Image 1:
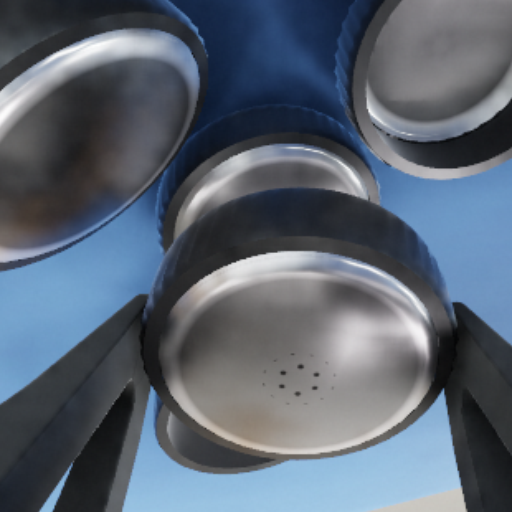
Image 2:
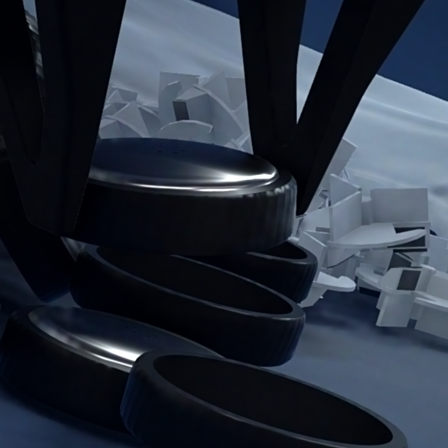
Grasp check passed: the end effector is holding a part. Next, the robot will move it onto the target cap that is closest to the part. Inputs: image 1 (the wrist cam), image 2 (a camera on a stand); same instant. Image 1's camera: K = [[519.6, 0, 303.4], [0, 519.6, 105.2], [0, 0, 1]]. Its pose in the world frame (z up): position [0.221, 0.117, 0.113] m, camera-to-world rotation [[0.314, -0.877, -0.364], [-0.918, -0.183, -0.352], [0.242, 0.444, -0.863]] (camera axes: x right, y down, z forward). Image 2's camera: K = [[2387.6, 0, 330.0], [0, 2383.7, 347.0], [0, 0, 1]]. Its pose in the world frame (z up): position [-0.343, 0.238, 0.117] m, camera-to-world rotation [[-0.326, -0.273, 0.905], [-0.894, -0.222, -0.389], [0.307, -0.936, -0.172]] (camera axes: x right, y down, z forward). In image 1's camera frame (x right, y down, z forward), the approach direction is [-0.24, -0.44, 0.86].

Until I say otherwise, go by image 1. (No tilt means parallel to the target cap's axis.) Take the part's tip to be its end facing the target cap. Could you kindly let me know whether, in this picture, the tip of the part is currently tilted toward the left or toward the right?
The tip is tilted toward the right.
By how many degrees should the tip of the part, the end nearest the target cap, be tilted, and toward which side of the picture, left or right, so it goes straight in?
13° to the left
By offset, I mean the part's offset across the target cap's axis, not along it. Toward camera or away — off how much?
3.2 mm toward the camera.
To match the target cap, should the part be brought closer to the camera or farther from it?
Farther
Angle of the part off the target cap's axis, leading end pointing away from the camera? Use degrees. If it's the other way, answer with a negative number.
6
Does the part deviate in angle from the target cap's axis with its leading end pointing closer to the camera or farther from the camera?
Farther
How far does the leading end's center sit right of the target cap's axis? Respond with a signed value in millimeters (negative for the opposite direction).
-0.2
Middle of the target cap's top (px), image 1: (279, 238)
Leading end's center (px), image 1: (299, 307)
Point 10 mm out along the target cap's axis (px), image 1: (288, 267)
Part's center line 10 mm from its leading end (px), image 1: (299, 349)
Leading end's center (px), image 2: (162, 222)
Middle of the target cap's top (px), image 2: (140, 331)
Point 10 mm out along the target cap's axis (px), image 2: (154, 288)
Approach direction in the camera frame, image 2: [-0.31, 0.94, 0.17]
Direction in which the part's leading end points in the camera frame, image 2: [-0.09, 0.96, 0.28]
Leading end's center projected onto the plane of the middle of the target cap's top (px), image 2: (130, 326)
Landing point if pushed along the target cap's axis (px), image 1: (275, 228)
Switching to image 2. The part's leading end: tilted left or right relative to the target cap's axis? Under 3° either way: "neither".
Right
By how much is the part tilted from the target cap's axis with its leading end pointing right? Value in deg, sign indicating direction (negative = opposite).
13
